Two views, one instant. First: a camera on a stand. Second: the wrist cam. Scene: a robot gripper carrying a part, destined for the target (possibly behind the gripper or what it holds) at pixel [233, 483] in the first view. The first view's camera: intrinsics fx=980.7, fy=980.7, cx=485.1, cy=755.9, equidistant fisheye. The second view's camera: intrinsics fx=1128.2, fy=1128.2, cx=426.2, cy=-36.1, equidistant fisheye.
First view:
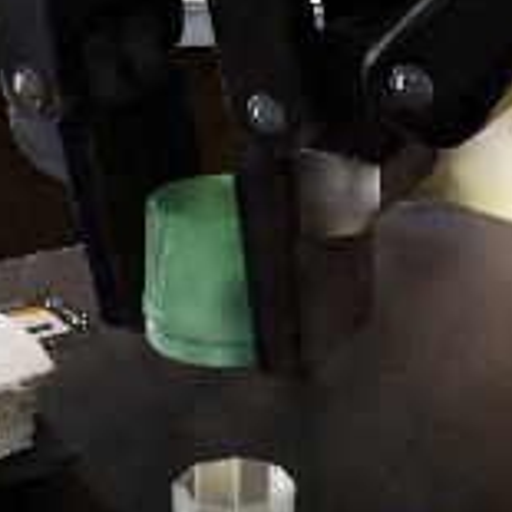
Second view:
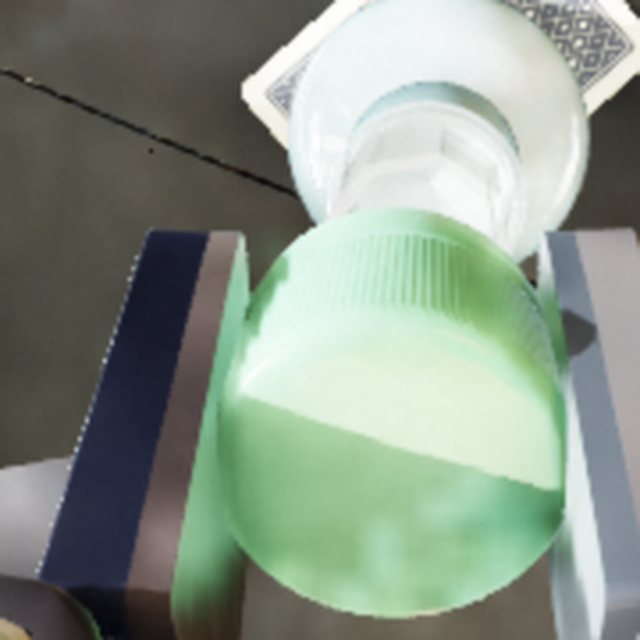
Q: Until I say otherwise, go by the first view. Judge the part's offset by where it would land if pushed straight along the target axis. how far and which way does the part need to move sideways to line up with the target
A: 1.3 mm right
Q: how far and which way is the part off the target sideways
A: 1.3 mm left
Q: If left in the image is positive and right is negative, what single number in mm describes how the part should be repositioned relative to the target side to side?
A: -1.3 mm
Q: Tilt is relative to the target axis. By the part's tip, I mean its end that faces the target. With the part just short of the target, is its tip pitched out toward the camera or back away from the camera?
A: Back away from the camera
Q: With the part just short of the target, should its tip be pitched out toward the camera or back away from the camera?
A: Out toward the camera
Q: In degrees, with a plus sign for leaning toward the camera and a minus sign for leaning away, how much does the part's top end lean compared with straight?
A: +6°
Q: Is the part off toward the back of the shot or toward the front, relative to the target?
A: Toward the front
